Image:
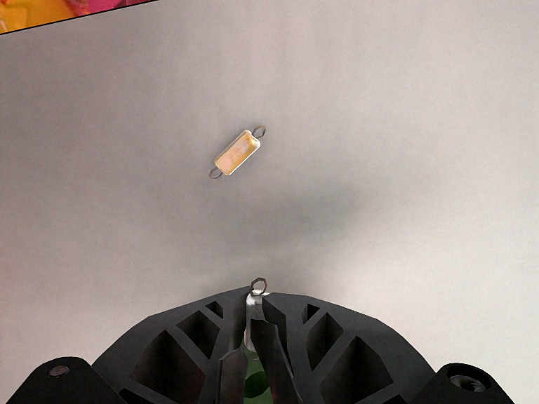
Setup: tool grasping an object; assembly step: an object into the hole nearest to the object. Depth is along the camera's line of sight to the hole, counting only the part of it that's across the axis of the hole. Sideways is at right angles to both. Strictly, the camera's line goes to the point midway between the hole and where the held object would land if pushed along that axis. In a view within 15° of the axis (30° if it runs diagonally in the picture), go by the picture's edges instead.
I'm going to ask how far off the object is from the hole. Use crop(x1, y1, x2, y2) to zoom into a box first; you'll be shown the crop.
crop(150, 244, 310, 404)
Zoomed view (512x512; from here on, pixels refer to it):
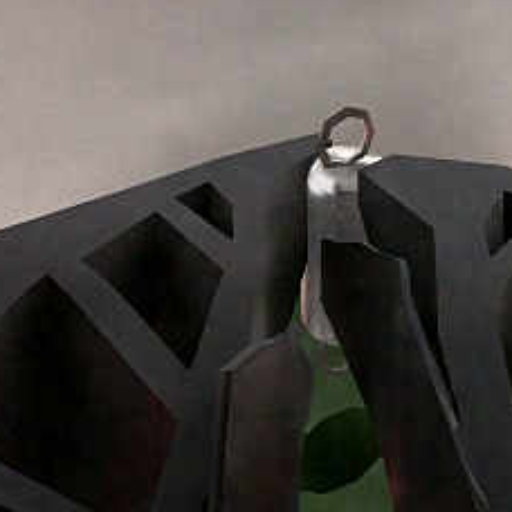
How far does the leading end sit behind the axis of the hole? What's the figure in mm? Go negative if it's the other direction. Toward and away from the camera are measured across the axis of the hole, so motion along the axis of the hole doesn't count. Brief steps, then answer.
Leading end at (344, 376), hole at (338, 449)
Gap along the axis ≈ 4.0 mm
Pushed straight in, it lands at (363, 410)
Its miss has a component of 19.2 px away from the viewer
Scale that way ≈ 7.02 px/mm
Offset = 19.2 / 7.02 = 2.7 mm
Answer: 2.7
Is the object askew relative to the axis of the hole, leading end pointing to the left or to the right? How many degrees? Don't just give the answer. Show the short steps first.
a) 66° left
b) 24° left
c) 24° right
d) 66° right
Leading end at (344, 376)
20 mm back along its center line: (345, 175)
If it were straight, that would be at (245, 198)
The difference has a component of 97.6 px to the right
At about 11.94 px/mm, that's 97.6 / 11.94 = 8.2 mm
Its tail end leans asin(8.2 / 20) = 24° that way, so its leading end points to the left
Answer: b
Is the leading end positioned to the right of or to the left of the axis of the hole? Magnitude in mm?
3.5 mm right
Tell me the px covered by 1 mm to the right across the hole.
11.8
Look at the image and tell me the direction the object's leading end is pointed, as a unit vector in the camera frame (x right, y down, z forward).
[-0.01, 0.96, 0.28]
